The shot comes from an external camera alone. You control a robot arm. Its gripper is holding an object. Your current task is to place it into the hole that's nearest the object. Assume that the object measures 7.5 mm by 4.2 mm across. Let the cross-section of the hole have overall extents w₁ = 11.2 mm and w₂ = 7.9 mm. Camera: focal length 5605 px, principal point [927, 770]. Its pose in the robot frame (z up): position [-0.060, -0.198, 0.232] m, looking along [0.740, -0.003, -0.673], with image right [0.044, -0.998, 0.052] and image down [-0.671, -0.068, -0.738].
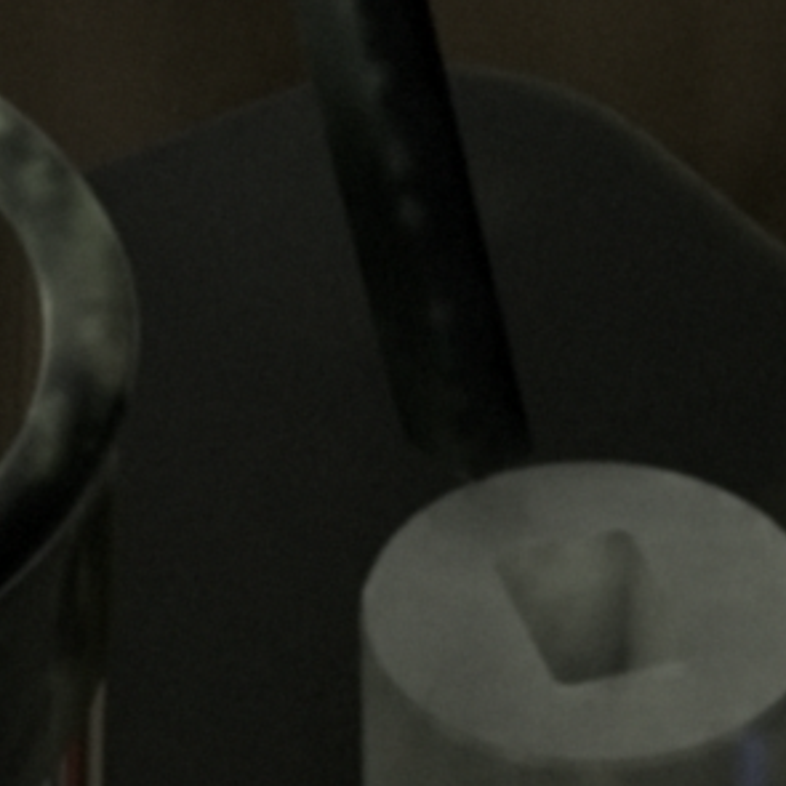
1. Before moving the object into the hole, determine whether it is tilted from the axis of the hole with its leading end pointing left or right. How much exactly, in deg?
Right, 12.0°
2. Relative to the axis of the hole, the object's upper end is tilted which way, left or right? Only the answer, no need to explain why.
Left
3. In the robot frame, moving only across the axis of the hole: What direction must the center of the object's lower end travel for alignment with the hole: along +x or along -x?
-x
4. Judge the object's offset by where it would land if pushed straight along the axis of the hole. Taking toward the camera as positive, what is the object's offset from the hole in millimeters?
-4.1 mm
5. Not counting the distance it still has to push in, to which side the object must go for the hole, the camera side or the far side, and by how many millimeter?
To the camera side, 4.1 mm.
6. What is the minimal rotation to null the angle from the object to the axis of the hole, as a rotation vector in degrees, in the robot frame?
[13, -9, 0]
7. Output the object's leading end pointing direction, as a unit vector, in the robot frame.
[-0.15, -0.22, -0.96]
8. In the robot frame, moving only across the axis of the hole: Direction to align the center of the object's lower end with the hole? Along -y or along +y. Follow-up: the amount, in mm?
-y, 6.9 mm
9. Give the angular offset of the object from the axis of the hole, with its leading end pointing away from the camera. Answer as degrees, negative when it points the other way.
-10.2
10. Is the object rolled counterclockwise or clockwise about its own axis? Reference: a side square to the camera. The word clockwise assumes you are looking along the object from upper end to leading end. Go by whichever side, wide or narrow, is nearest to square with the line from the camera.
Counterclockwise
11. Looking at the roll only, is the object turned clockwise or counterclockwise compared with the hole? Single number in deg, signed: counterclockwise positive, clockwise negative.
14.2
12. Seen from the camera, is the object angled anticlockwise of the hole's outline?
Yes
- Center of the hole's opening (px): [593, 606]
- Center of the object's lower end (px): [470, 450]
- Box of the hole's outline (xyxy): [488, 527, 700, 688]
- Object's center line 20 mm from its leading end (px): [387, 113]
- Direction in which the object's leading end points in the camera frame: [0.17, 0.83, 0.54]
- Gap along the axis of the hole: 7.2 mm
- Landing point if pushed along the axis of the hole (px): [470, 555]
